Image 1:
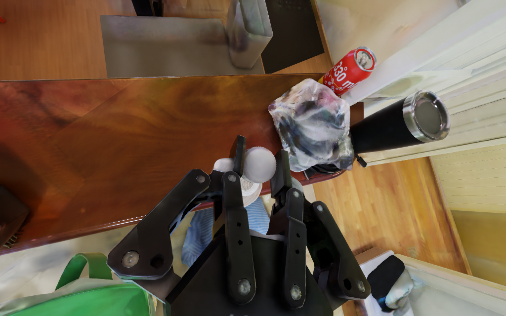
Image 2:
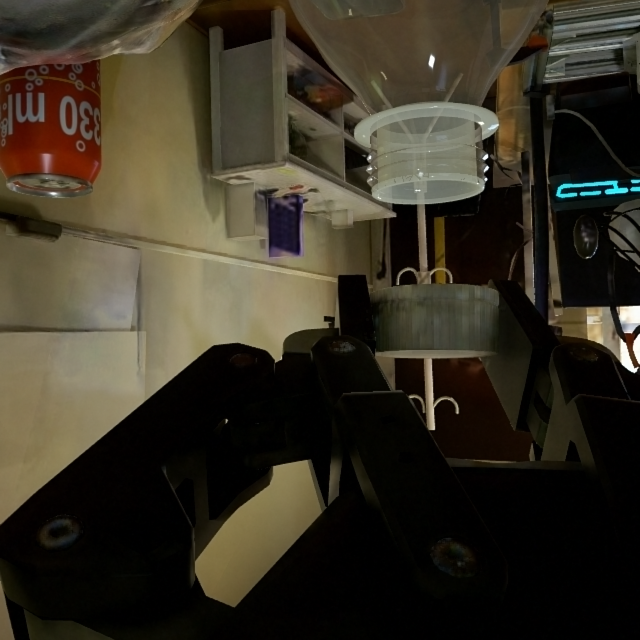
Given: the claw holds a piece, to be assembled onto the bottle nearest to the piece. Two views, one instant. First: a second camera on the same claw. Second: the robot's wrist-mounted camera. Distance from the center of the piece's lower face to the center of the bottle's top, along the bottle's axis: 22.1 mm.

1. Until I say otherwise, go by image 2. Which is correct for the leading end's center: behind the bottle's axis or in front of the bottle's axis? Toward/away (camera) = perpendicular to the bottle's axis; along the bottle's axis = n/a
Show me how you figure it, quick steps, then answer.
Image 2: leading end at (432, 294), bottle at (427, 193)
Image 1: leading end at (254, 165), bottle at (247, 179)
Let g be the gap along the axis, d the offset away from image 2's camera, and s the offset to the right in image 2
s ≈ 0.5 mm
In image 2 it looks 23.8 mm out along the axis: 0.98 g + 0.21 d = 23.8
In image 1 it looks -10.2 mm across the axis (down is positive): -0.95 d - 0.3 s = -10.2
Solving: g = 22.0 mm, d = 10.6 mm
So: Behind
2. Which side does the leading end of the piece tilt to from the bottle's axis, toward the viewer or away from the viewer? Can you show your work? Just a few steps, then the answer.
If it were straight, the piece would be seen about 86° from end-on
It's seen about 81° from end-on
Its back end leans 86 - 81 = 5° toward the viewer, so its leading end points away from the viewer
So: Away
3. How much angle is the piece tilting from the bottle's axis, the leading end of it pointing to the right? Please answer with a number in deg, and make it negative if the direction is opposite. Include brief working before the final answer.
Leading end at (432, 294)
10 mm back along its center line: (433, 335)
If it were straight, that would be at (434, 335)
The difference has a component of 0.8 px to the left
At about 4.26 px/mm, that's 0.8 / 4.26 = 0.2 mm
Its back end leans asin(0.2 / 10) = 1° that way, so its leading end points to the right
So: 1
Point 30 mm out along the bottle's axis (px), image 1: (256, 177)
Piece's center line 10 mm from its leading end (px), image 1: (257, 165)
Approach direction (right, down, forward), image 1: [-0.27, 0.18, 0.95]
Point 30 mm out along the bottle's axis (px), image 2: (431, 326)
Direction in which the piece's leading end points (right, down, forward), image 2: [0.01, -0.99, 0.12]
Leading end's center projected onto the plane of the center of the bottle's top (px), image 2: (429, 202)
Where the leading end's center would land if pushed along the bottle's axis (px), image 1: (247, 168)
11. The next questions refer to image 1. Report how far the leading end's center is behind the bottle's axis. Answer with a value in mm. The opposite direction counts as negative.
3.8
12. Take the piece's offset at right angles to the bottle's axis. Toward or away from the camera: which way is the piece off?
Away from the camera
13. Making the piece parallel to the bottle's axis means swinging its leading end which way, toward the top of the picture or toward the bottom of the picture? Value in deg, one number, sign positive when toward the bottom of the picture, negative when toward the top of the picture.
5
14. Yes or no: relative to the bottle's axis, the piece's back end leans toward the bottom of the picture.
Yes
